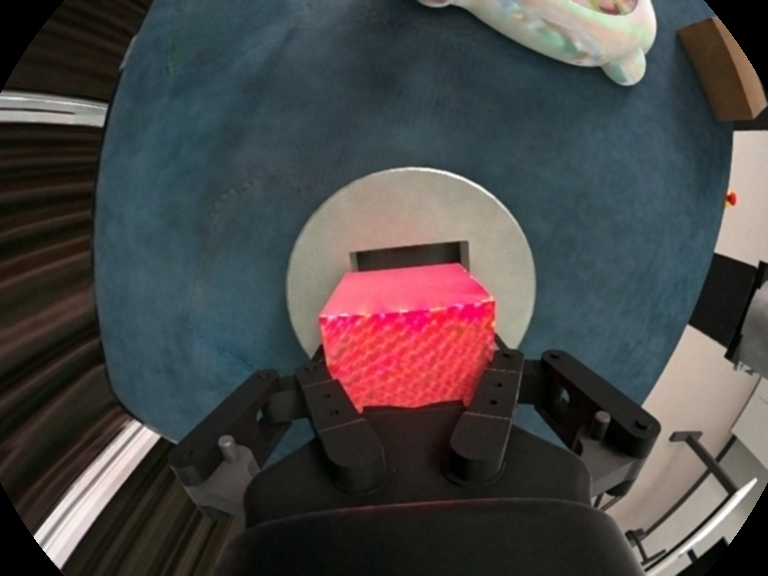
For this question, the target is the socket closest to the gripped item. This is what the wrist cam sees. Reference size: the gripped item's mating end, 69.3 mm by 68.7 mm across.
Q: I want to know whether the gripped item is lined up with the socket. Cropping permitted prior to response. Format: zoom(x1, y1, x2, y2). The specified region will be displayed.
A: zoom(280, 140, 550, 410)
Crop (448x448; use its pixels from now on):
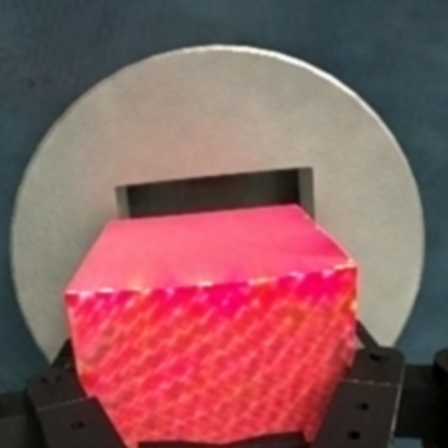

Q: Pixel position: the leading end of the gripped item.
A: [209, 302]

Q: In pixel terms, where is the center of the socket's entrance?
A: [221, 271]

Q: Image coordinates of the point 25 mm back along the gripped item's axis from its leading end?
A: [211, 331]

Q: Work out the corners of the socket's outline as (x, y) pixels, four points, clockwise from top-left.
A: [112, 186], [312, 166], [316, 346], [139, 363]

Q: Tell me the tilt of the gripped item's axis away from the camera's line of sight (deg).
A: 22

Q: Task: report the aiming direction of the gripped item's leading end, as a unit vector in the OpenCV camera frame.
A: [0.04, -0.27, 0.96]

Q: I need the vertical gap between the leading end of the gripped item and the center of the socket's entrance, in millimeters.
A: 1.1

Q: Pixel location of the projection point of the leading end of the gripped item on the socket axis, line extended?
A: [221, 272]

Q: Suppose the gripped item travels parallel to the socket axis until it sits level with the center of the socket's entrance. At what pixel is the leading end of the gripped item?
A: [209, 301]

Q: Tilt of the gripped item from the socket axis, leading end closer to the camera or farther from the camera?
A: Farther

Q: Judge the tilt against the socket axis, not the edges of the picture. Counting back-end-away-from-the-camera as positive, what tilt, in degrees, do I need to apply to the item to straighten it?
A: 2 degrees

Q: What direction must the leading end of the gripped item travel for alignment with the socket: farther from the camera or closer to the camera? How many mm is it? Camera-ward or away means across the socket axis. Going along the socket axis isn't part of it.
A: 11.1 mm closer

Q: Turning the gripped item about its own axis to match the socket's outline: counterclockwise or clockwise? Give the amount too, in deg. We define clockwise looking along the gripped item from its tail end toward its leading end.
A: 1 degree counterclockwise

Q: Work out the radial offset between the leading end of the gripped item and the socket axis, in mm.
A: 12.5
